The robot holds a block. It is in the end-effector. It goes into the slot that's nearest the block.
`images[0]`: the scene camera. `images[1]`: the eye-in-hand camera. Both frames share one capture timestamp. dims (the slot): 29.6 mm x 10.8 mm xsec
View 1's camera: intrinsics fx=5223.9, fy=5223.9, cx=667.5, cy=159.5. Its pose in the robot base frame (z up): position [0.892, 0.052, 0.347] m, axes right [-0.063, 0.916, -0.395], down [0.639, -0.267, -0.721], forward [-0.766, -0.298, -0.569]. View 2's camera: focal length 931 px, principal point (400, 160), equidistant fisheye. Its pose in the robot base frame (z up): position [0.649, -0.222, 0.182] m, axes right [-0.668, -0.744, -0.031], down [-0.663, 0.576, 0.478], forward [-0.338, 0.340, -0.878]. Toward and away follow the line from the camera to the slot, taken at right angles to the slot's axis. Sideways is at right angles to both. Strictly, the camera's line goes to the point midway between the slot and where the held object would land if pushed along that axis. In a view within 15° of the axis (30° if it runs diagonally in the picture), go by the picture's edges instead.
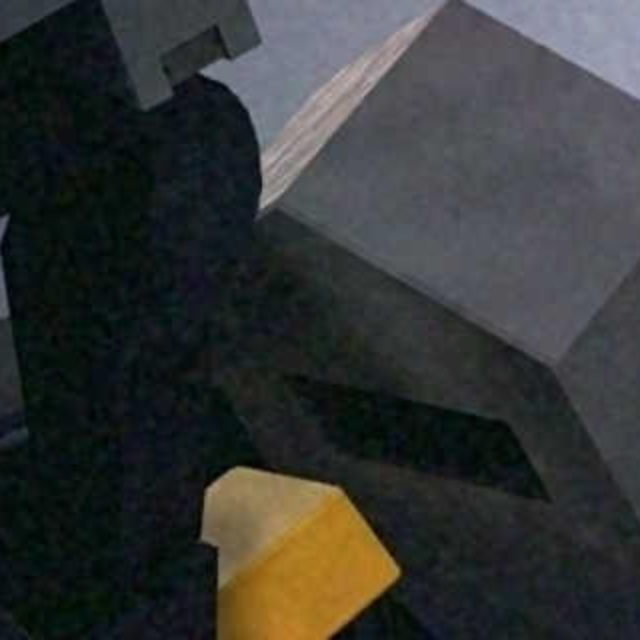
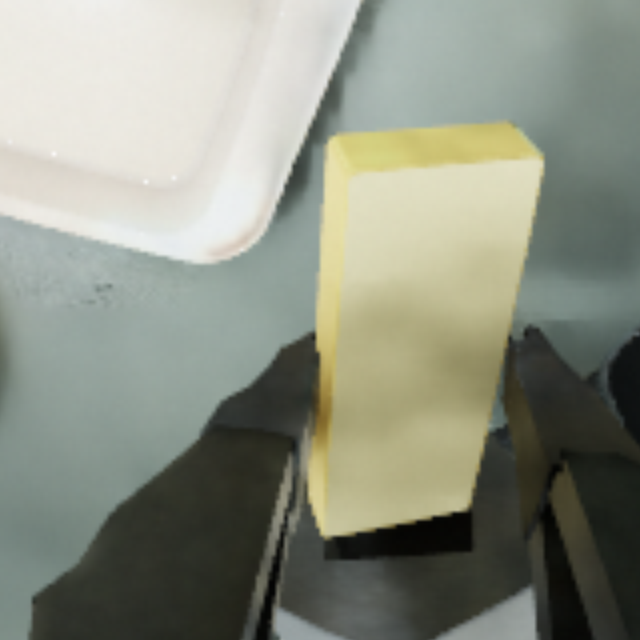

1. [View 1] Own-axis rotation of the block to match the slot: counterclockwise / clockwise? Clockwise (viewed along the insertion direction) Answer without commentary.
clockwise

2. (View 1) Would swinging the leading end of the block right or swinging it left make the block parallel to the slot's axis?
left

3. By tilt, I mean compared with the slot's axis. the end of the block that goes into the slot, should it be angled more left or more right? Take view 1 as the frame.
left

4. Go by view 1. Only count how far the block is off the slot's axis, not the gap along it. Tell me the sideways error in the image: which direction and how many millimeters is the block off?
Left, 2 mm

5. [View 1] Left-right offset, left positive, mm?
2 mm

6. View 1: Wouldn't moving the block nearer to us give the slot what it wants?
No

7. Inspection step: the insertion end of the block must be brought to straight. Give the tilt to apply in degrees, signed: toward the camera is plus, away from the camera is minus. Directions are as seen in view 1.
-10°

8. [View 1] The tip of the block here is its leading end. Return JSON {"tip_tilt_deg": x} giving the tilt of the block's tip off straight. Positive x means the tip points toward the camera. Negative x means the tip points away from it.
{"tip_tilt_deg": 10}

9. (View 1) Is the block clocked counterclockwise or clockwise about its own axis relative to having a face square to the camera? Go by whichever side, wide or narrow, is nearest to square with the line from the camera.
clockwise

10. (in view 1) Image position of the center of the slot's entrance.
(415, 436)

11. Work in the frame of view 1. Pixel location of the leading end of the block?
(319, 516)

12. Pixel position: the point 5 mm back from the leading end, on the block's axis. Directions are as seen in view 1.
(278, 551)

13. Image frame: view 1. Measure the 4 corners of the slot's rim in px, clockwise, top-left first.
(279, 370), (506, 422), (555, 504), (328, 450)

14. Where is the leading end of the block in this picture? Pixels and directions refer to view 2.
(388, 505)

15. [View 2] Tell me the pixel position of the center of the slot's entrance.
(398, 536)

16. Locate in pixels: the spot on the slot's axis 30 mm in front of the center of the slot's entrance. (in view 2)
(372, 432)

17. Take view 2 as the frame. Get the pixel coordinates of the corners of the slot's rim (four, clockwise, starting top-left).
(328, 520), (472, 509), (473, 551), (323, 561)

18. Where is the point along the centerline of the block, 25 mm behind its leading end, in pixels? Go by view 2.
(401, 414)

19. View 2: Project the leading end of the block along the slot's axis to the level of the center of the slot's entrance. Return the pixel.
(399, 546)

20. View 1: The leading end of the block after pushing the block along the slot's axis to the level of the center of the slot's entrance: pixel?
(401, 416)
